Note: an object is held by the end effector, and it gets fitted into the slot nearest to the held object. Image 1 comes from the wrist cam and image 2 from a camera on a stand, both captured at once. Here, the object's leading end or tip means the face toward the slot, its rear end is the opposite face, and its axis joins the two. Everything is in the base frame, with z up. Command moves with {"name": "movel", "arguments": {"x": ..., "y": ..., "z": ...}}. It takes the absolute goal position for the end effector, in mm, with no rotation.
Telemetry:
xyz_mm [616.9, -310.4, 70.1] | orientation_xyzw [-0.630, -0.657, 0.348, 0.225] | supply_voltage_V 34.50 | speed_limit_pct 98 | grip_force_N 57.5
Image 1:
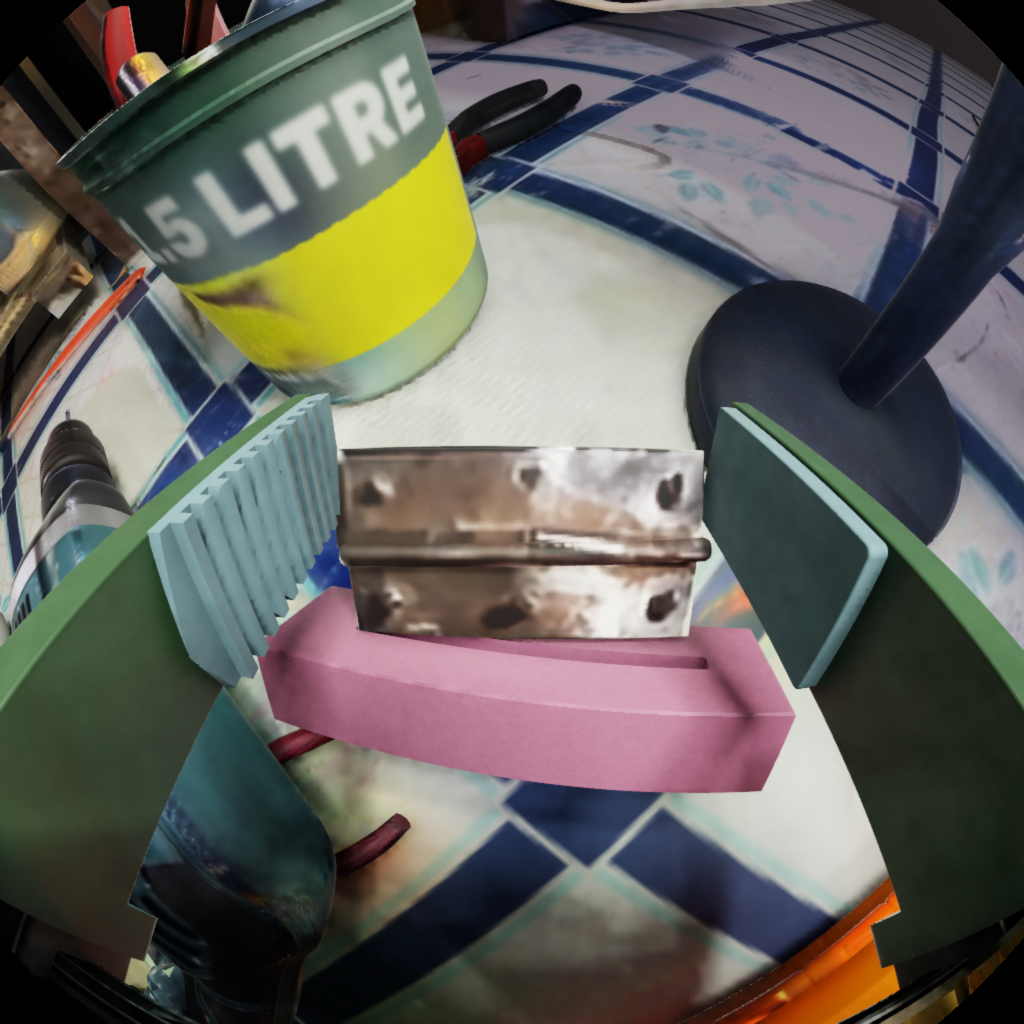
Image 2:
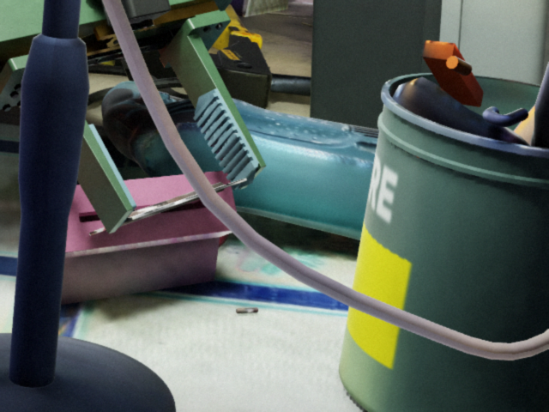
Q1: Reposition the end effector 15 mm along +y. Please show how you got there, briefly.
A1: Now at [616.9, -310.4, 70.1]
Move by [0.0, 15.0, 0.0]
x: 616.9 + 0.0 = 616.9
y: -310.4 + 15.0 = -295.4
z: 70.1 + 0.0 = 70.1
So: {"name": "movel", "arguments": {"x": 616.9, "y": -295.4, "z": 70.1}}
